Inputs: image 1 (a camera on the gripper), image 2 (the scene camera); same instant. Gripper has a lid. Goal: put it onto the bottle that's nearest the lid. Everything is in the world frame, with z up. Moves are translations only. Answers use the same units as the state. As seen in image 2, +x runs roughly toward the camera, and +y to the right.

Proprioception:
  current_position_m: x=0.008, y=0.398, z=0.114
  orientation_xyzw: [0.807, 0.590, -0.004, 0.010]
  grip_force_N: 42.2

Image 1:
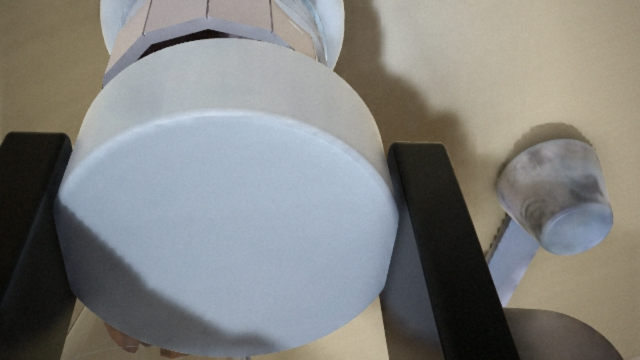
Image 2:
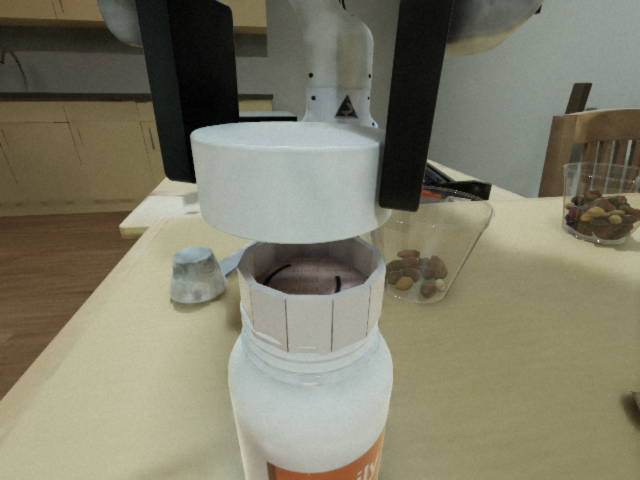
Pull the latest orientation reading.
[0.807, 0.590, -0.004, 0.010]
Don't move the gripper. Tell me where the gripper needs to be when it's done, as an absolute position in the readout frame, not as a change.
x=0.008, y=0.398, z=0.114
